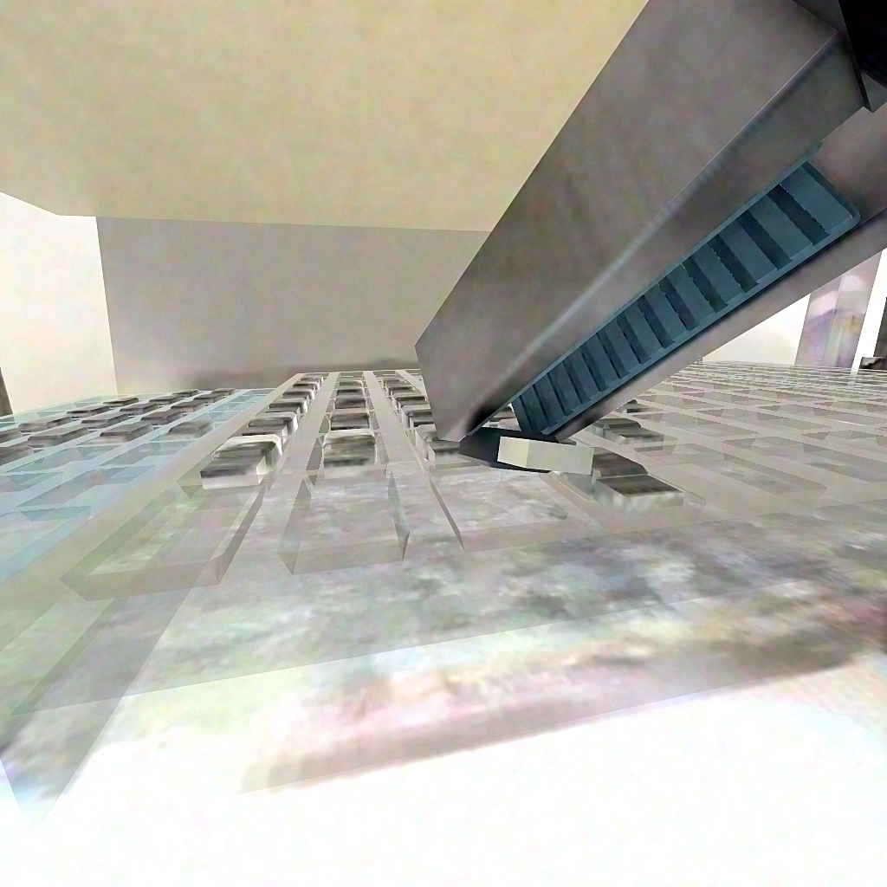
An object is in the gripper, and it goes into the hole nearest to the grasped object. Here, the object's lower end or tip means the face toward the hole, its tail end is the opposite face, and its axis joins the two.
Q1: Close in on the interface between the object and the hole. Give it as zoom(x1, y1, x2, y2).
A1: zoom(390, 340, 740, 690)
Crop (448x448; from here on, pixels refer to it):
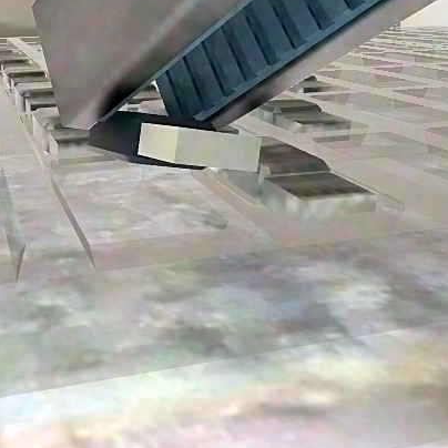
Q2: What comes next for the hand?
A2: Tilt the object's tail end 7° left and 14° towards the camera, pivoting on its lower end. Turn it 6° clockwise, as seen from its tail end. Move the object 5.5 mm left and 2.4 mm away from the camera. Then push it straight in.
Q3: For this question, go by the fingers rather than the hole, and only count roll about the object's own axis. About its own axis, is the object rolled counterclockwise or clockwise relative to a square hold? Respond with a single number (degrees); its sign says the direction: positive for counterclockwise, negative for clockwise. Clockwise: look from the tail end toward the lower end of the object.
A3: -18
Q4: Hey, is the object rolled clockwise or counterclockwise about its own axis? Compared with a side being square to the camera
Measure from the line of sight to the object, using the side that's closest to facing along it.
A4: counterclockwise
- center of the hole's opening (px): (122,188)
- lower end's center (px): (159,164)
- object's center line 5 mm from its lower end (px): (164,131)
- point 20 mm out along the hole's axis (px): (123,61)
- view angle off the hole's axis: 69°
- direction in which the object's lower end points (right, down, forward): [-0.13, 0.99, 0.03]
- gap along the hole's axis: 4.9 mm
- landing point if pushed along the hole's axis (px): (158,195)
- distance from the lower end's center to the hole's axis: 6.0 mm
